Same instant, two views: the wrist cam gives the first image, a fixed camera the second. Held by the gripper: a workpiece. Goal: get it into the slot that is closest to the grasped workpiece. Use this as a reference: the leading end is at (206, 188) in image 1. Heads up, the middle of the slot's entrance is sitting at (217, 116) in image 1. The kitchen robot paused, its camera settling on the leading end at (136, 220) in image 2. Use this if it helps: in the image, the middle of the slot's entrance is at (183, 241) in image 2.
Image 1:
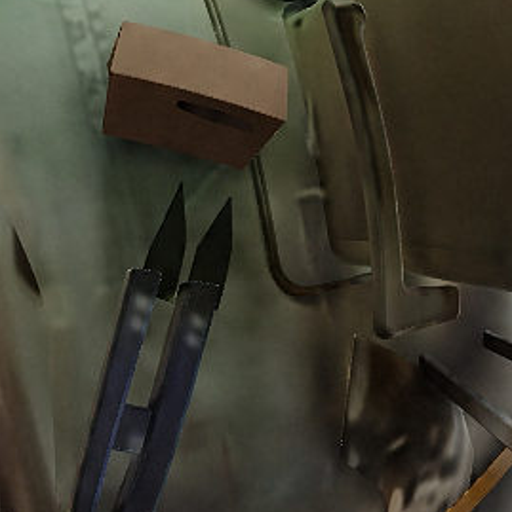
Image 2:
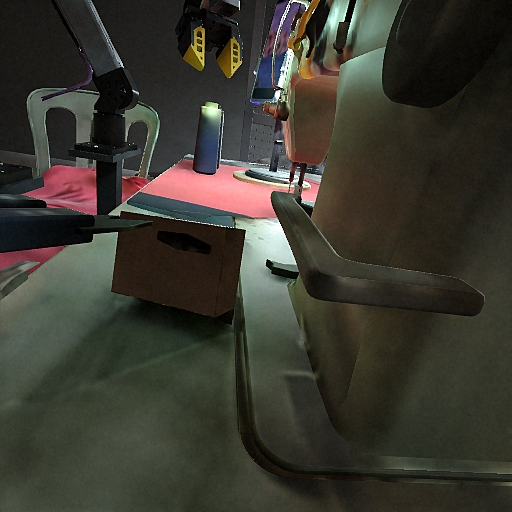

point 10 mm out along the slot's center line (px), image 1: (214, 142)
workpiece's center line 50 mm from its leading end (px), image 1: (163, 362)
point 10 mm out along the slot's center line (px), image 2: (170, 241)
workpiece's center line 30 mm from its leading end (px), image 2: (58, 224)
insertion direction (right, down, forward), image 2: [0.31, -0.03, 0.95]
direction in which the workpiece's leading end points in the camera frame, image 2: [0.36, -0.14, 0.92]
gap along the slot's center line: 3.04 cm
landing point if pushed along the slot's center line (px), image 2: (181, 225)
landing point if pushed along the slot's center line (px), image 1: (218, 103)

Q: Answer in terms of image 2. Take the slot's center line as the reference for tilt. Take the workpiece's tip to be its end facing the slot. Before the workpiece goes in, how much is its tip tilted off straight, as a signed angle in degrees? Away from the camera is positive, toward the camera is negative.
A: -3°

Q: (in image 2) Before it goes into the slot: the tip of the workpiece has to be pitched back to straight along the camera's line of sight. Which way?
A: Away from the lens

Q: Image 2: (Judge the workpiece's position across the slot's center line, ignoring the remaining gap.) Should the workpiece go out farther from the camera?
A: No

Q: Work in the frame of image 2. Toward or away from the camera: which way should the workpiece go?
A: Toward the camera

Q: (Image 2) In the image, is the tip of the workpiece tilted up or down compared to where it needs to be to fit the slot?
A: up

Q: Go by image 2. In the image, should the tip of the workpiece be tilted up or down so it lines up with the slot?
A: down
